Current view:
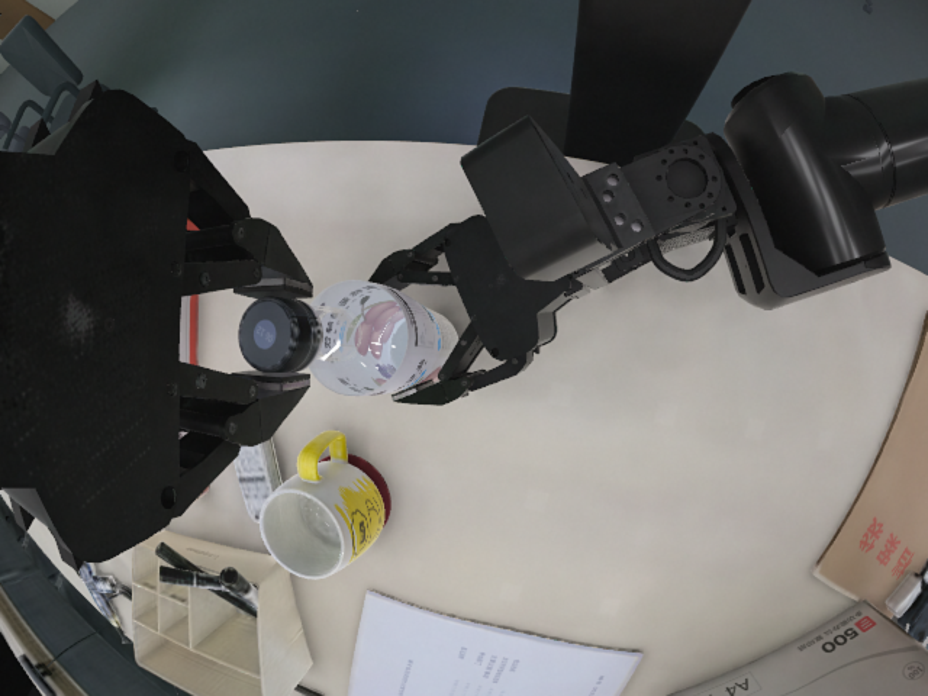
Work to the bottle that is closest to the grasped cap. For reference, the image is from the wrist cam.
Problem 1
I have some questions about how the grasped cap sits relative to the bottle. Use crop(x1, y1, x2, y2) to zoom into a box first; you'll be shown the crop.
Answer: crop(250, 250, 400, 400)
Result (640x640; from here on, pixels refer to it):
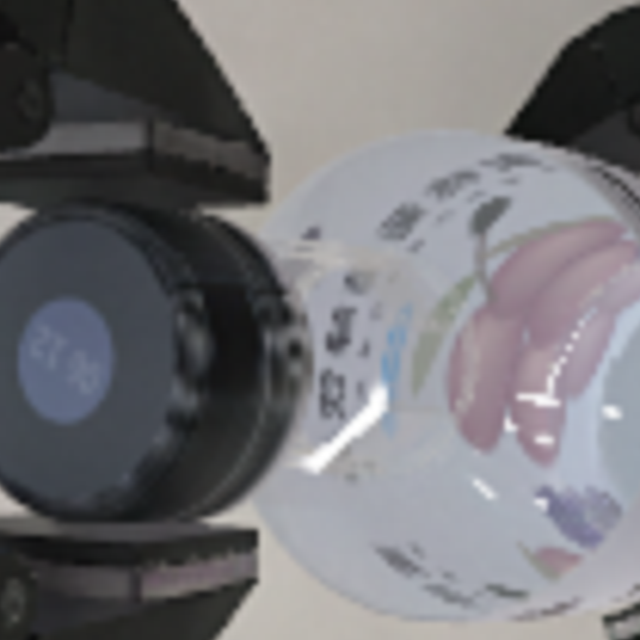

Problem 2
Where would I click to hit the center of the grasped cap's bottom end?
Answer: (182,366)

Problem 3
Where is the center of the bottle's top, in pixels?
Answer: (288,351)

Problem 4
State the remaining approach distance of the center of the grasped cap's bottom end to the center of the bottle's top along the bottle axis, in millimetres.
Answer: 14.1 mm

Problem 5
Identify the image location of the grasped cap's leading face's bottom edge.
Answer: (168,522)

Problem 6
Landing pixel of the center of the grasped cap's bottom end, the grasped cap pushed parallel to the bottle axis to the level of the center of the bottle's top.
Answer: (251,374)

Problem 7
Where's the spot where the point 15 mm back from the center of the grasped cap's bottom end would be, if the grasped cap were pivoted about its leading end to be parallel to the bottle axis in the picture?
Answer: (98,357)

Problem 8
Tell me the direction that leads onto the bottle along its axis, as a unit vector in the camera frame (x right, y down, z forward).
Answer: [0.16, 0.03, 0.99]

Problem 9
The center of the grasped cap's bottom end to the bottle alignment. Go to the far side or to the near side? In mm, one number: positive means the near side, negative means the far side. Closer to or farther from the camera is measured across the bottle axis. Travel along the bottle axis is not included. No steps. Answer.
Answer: 4.4

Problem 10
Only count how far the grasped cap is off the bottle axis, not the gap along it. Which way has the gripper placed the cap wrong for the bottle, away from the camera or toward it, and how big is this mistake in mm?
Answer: Away from the camera, 4.4 mm.

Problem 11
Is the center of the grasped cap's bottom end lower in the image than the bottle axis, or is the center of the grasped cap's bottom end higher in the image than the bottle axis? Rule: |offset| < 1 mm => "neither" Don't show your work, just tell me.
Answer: lower

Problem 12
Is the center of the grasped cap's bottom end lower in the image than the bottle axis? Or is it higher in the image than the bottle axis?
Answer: lower

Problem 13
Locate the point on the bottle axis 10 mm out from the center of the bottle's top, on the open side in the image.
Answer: (241,345)

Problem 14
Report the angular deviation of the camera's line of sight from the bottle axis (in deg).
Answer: 30

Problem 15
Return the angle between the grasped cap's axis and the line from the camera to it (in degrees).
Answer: 33
